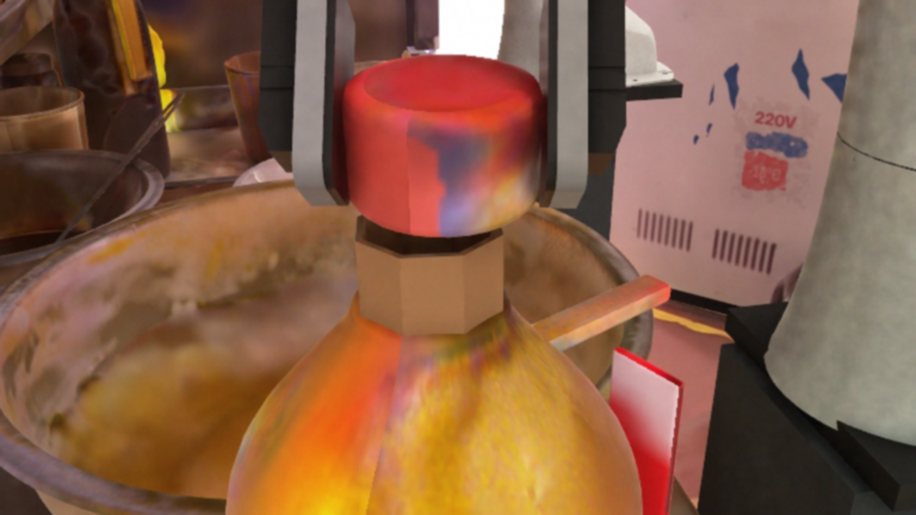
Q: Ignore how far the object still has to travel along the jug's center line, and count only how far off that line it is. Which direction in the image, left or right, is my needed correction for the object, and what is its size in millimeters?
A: Left, 3.2 mm
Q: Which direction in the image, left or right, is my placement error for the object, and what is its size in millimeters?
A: Right, 3.2 mm
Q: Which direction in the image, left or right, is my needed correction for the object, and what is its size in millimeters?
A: Left, 3.2 mm
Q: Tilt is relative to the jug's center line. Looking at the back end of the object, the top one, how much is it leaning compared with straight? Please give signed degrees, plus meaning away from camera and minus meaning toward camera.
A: -6°
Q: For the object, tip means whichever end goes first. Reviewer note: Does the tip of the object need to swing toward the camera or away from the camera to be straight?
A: The tip needs to swing 6° toward the camera.
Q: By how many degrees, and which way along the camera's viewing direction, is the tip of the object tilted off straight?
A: 6° away from the camera
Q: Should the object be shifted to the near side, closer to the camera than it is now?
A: No
